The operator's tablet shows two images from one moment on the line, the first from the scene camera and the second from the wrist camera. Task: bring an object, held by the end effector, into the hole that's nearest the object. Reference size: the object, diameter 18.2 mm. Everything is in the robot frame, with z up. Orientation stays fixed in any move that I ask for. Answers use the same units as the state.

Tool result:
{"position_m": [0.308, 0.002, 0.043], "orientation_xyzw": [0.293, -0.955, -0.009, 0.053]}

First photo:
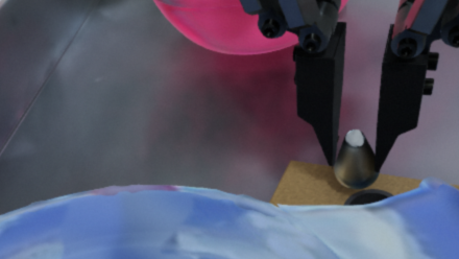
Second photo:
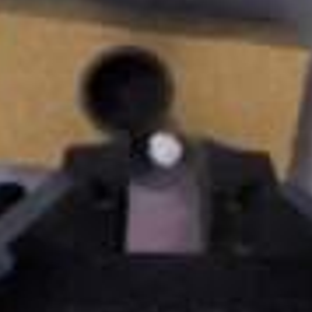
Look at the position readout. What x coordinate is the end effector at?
0.308 m
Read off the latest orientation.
[0.293, -0.955, -0.009, 0.053]
